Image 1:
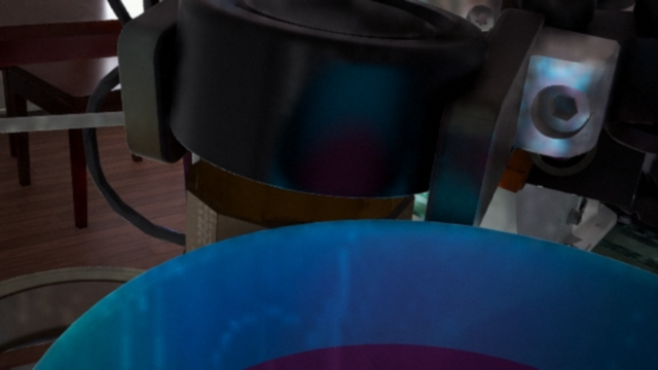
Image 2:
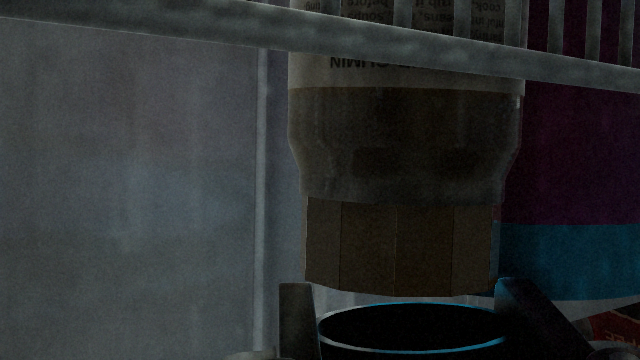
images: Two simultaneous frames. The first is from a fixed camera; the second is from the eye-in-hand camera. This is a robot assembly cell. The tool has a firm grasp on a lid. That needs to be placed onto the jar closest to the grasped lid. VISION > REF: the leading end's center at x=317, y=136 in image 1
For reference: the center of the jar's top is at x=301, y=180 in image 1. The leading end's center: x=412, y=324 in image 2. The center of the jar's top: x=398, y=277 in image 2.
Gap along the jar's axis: 11 mm
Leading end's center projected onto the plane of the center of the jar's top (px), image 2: x=414, y=269
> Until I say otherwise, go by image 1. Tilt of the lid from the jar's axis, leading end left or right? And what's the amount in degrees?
Left, 4 deg
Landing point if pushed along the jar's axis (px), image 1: x=311, y=203
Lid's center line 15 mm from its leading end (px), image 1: x=332, y=38
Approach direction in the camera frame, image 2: [0.03, -1.00, -0.08]
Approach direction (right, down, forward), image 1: [-0.08, 0.91, 0.40]
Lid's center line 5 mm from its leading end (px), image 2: x=413, y=348
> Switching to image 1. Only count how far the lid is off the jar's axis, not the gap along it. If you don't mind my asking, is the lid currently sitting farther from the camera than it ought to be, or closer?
closer
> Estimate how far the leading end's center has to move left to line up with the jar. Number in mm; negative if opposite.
2
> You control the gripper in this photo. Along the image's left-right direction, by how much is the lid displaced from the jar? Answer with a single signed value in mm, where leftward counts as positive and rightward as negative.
-2 mm
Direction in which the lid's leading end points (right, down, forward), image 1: [-0.16, 0.91, 0.40]
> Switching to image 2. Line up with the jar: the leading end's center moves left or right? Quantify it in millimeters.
Left, 3 mm
